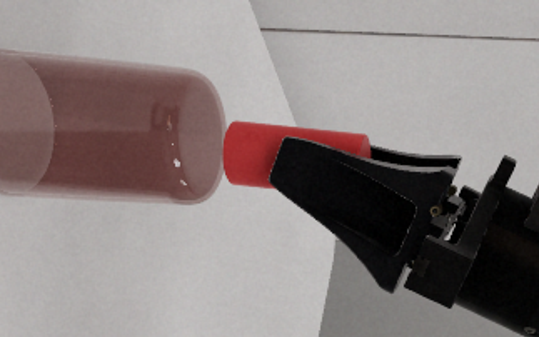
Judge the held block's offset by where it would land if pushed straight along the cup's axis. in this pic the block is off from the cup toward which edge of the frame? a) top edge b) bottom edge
b
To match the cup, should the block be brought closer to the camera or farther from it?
Farther
